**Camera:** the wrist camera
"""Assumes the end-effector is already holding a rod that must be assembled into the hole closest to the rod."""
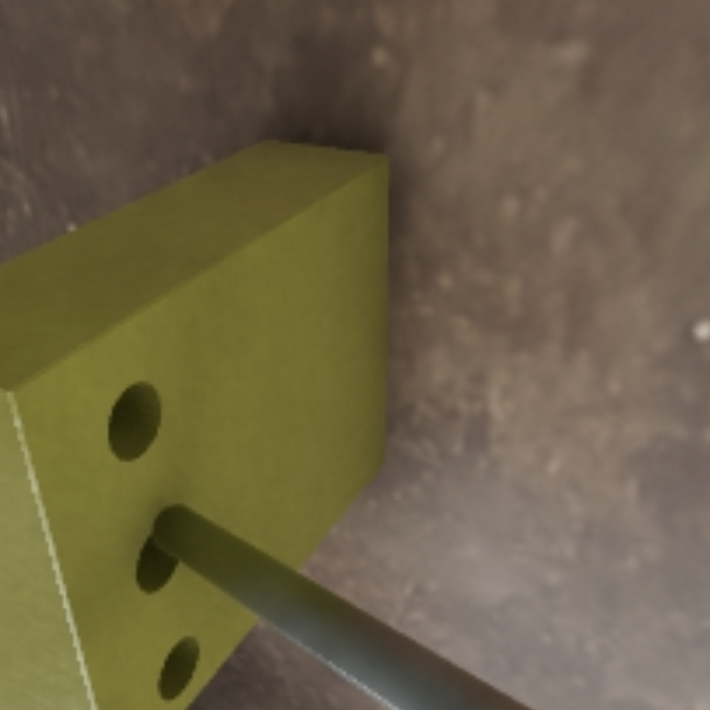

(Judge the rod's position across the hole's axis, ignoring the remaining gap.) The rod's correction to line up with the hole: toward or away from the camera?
Away
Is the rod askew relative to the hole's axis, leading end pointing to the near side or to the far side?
Far side
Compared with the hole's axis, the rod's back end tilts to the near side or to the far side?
Near side
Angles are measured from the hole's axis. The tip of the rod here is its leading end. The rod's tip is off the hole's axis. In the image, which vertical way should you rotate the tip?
Down
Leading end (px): (171, 525)
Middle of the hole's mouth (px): (159, 557)
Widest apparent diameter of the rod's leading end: 49 px
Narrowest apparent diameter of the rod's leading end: 41 px
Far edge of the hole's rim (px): (177, 563)
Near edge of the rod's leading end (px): (152, 516)
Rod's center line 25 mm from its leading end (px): (255, 579)
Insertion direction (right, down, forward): [-0.88, -0.24, 0.40]
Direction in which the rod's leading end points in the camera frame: [-0.59, -0.20, 0.78]
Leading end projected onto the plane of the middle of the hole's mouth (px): (163, 522)
